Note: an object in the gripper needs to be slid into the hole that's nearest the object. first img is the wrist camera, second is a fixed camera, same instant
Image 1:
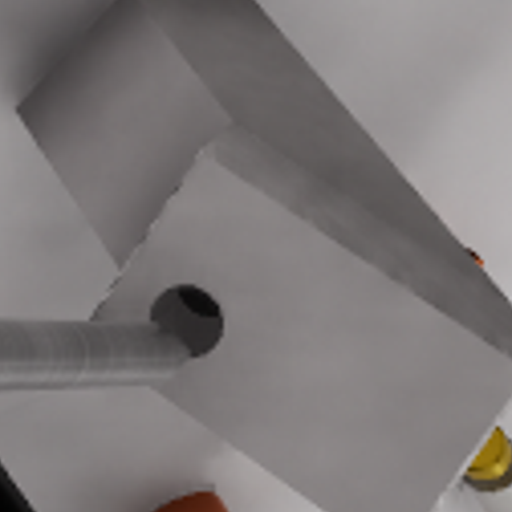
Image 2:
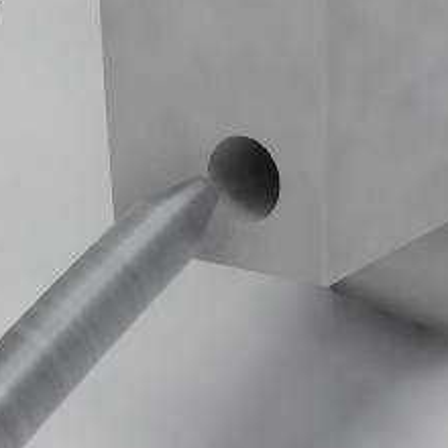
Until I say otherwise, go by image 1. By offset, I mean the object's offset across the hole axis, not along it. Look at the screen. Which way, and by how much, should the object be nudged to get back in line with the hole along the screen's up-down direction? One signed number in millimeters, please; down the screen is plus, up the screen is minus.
-1.9 mm
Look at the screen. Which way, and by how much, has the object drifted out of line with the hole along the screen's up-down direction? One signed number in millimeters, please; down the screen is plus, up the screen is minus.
+1.9 mm
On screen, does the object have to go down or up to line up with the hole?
Up
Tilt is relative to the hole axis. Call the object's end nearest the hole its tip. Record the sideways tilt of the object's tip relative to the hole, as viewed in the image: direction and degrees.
Right, 18°
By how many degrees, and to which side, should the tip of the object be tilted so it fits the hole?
18° to the left
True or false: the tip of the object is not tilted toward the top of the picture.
True
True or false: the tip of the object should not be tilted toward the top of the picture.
False
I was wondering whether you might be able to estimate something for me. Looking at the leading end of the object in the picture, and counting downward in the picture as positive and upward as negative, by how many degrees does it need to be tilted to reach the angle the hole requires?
-10°
